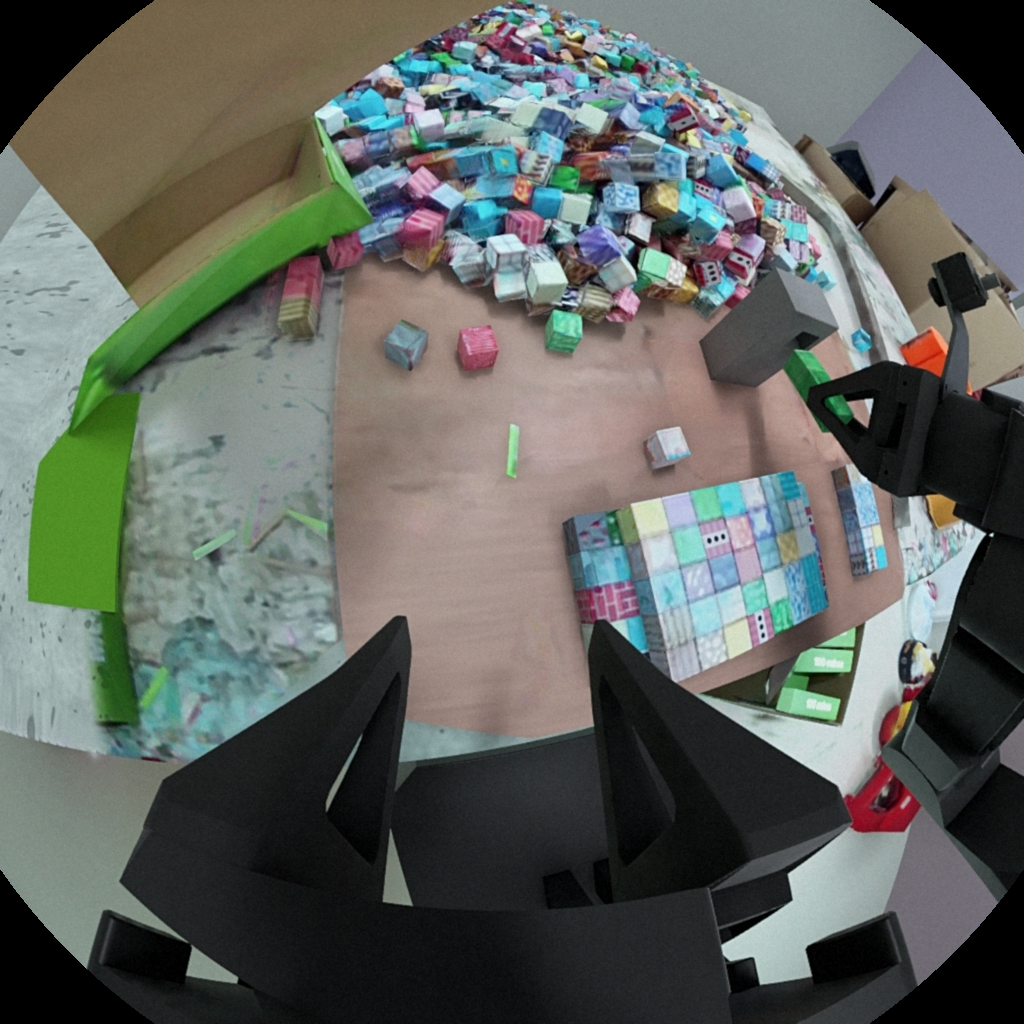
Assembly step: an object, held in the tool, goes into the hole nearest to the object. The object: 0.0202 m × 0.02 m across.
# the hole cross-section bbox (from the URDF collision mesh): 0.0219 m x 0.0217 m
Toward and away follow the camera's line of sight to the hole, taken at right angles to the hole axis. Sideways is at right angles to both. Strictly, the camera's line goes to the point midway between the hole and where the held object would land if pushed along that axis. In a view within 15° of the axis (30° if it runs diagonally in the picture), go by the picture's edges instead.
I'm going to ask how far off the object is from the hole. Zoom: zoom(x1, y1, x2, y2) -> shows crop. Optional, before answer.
zoom(720, 300, 870, 450)
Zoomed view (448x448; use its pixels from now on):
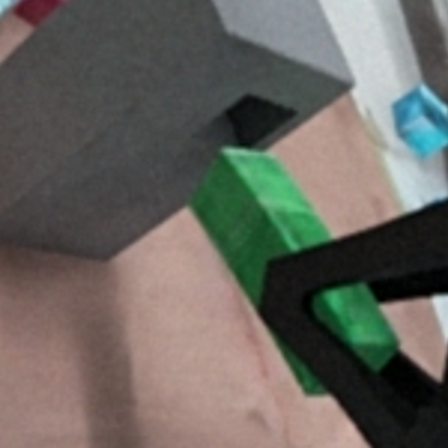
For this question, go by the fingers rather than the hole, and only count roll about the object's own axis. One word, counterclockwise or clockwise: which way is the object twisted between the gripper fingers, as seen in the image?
counterclockwise
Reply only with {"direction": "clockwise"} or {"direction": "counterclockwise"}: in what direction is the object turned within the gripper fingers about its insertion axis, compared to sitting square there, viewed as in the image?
{"direction": "counterclockwise"}
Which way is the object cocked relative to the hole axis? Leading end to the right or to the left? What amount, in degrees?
14 deg left
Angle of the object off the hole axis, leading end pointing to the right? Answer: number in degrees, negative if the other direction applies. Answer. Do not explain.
-14
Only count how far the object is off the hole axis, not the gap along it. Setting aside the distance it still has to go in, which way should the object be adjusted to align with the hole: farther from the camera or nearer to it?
Nearer
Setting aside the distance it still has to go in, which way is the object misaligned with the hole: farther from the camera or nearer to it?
Farther
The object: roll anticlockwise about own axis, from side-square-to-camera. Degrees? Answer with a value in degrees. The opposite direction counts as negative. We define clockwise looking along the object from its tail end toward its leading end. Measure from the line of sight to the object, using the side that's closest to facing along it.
+32
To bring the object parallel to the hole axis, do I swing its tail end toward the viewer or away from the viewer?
away
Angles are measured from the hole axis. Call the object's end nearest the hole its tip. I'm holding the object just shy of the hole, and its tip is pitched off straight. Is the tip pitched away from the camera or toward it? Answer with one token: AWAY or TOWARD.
AWAY
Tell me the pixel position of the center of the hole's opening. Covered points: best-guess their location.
(245, 124)
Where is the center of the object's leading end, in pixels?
(230, 178)
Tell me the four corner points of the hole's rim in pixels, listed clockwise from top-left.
(189, 137), (247, 92), (300, 112), (243, 153)
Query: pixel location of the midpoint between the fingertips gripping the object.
(290, 293)
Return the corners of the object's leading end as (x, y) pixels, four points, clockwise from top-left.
(222, 146), (275, 153), (238, 208), (184, 204)
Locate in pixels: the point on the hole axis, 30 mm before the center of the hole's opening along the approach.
(285, 232)
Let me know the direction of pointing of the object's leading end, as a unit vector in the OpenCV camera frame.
[-0.16, -0.87, 0.46]
